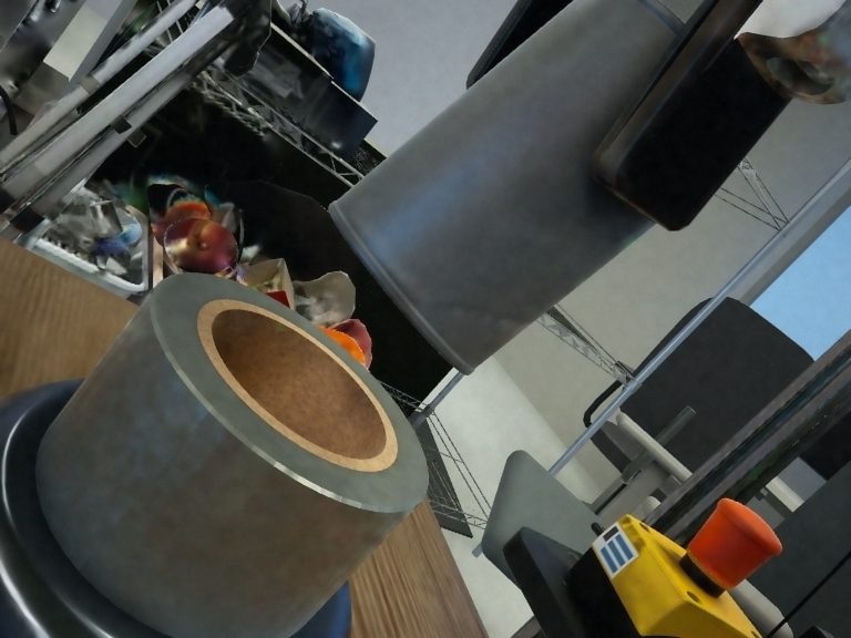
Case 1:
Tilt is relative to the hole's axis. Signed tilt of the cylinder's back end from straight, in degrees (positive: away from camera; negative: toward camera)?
+6°

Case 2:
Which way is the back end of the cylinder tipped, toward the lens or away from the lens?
Away from the lens

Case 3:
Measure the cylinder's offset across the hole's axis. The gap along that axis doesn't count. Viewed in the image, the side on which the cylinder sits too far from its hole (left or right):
Right

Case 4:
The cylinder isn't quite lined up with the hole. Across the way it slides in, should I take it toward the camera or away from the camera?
away

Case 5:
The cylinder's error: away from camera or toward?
Toward the camera.

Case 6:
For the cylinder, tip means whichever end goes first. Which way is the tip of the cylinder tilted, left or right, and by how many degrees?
Left, 10 degrees
